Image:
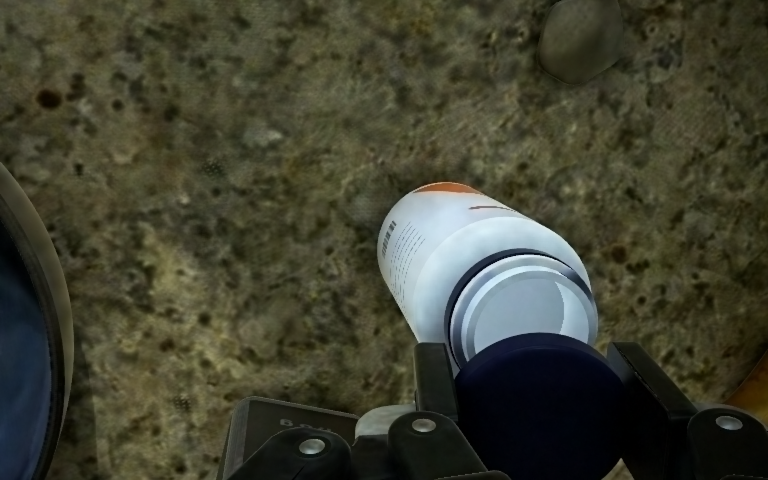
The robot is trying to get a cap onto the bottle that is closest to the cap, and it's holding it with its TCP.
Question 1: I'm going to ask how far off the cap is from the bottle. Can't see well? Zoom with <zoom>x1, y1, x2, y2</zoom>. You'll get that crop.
<zoom>300, 140, 620, 460</zoom>
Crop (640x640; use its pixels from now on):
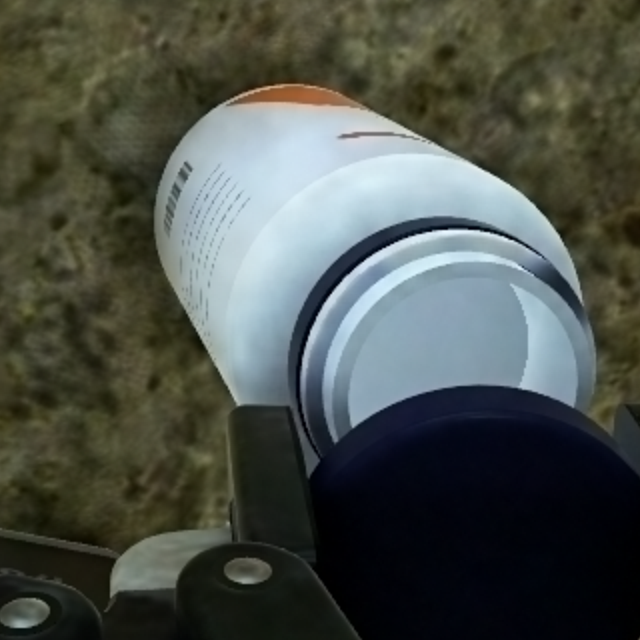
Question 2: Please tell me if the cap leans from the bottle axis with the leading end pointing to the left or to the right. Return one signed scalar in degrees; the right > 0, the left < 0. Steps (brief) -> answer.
Leading end at (467, 544)
10 mm back along its center line: (486, 600)
If it were straight, that would be at (501, 587)
The difference has a component of 13.8 px to the left
At about 9.53 px/mm, that's 13.8 / 9.53 = 1.4 mm
Its back end leans asin(1.4 / 10) = 8° that way, so its leading end points to the right
Final answer: 8
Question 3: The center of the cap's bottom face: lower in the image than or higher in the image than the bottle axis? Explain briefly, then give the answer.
Leading end at (467, 544), bottle at (464, 392)
Gap along the axis ≈ 22.7 mm
Pushed straight on, it lands at (404, 463)
Its miss has a component of 68.3 px toward the bottom of the picture
Scale that way ≈ 7.74 px/mm
Offset = 68.3 / 7.74 = 8.8 mm
Final answer: lower
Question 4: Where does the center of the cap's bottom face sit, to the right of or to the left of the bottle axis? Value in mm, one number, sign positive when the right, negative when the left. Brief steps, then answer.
Leading end at (467, 544), bottle at (464, 392)
Gap along the axis ≈ 22.7 mm
Pushed straight on, it lands at (404, 463)
Its miss has a component of 57.1 px to the left
Scale that way ≈ 7.9 px/mm
Offset = 57.1 / 7.9 = 7.2 mm
Final answer: -7.2
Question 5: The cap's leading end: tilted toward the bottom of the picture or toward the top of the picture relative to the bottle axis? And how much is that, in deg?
up, 8°
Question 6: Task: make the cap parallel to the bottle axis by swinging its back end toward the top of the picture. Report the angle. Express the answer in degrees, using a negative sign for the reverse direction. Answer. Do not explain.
8
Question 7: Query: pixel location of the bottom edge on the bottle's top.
(458, 519)
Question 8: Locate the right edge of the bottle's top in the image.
(593, 385)
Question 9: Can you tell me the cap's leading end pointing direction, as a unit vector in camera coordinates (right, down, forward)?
[0.00, -0.34, 0.94]
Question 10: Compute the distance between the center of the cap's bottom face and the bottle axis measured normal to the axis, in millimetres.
11.4 mm
